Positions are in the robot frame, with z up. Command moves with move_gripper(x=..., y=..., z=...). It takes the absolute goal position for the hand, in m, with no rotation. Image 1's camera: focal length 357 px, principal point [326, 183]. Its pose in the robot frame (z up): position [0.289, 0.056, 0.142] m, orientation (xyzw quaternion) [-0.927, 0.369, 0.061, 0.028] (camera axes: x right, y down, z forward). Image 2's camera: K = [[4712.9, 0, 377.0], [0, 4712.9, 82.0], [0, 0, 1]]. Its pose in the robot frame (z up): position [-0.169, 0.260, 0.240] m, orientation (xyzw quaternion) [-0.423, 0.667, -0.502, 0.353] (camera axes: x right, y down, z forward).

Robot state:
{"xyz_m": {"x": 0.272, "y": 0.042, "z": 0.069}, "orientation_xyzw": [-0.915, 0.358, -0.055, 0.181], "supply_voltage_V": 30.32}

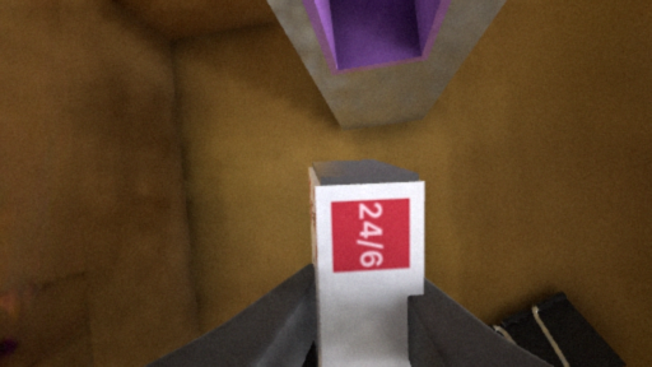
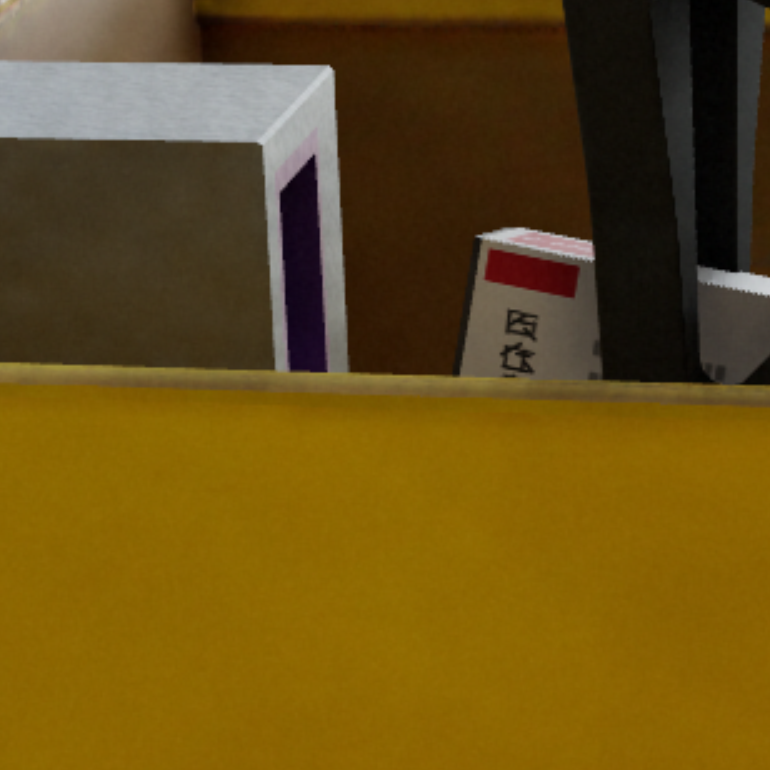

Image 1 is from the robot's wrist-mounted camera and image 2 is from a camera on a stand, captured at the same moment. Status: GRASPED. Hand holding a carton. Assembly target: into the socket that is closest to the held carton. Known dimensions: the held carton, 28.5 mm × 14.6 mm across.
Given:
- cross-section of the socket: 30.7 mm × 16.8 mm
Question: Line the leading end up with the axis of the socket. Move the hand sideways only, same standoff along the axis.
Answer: move_gripper(x=0.278, y=0.038, z=0.073)
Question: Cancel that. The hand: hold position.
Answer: move_gripper(x=0.272, y=0.042, z=0.069)
